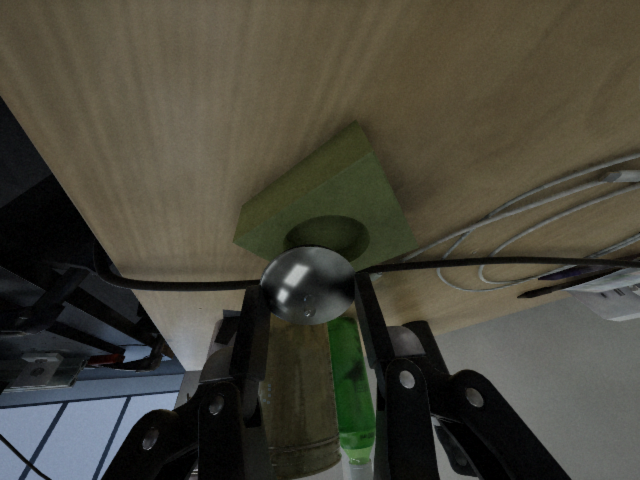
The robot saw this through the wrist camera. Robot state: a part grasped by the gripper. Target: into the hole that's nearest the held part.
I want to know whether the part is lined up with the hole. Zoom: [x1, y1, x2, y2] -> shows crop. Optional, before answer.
[180, 160, 380, 360]
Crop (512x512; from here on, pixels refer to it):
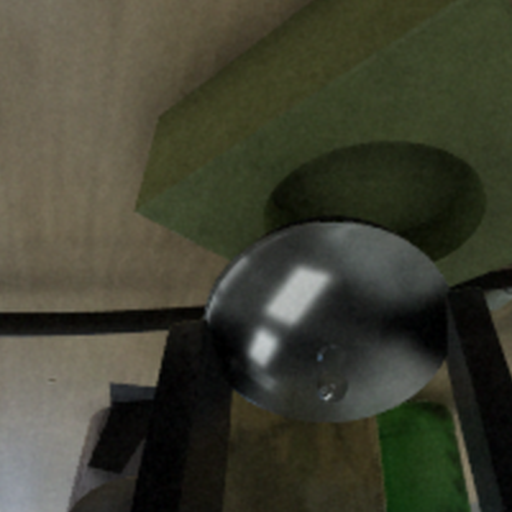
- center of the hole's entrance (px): (375, 222)
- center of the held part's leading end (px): (331, 309)
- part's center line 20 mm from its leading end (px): (332, 379)
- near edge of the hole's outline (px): (373, 142)
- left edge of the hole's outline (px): (265, 233)
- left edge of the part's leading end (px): (225, 320)
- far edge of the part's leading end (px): (341, 387)
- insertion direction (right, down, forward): [-0.09, -0.78, 0.63]
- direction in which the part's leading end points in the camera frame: [-0.06, -0.43, 0.90]
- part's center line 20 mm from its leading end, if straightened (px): (337, 405)
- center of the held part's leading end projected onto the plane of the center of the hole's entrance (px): (326, 226)
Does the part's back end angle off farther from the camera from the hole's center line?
no
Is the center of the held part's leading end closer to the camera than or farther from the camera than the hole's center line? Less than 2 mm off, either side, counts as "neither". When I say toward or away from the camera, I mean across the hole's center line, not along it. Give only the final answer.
neither
